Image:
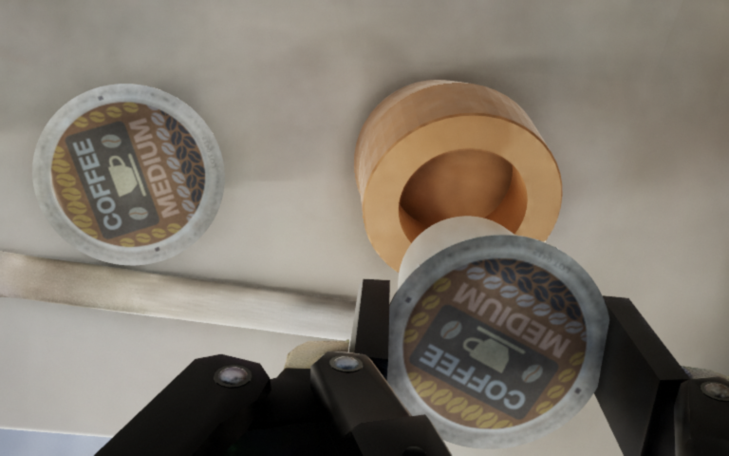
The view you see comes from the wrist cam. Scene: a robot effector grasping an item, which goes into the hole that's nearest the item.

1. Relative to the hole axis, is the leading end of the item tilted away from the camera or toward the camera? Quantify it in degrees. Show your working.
Leading end at (463, 278)
30 mm back along its center line: (483, 320)
If it were straight, that would be at (485, 351)
The difference has a component of 26.4 px toward the camera
At about 3.17 px/mm, that's 26.4 / 3.17 = 8.3 mm
Its tail end leans asin(8.3 / 30) = 16° that way, so its leading end points away from the camera
Answer: Away, 16°
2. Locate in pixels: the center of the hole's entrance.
(462, 207)
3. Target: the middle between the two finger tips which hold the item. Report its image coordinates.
(486, 322)
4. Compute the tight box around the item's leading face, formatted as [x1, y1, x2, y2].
[398, 214, 529, 340]
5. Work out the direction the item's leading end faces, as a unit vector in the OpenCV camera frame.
[-0.02, -0.26, 0.97]
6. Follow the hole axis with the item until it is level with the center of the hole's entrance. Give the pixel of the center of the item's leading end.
(445, 214)
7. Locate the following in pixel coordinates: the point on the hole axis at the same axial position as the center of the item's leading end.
(484, 270)
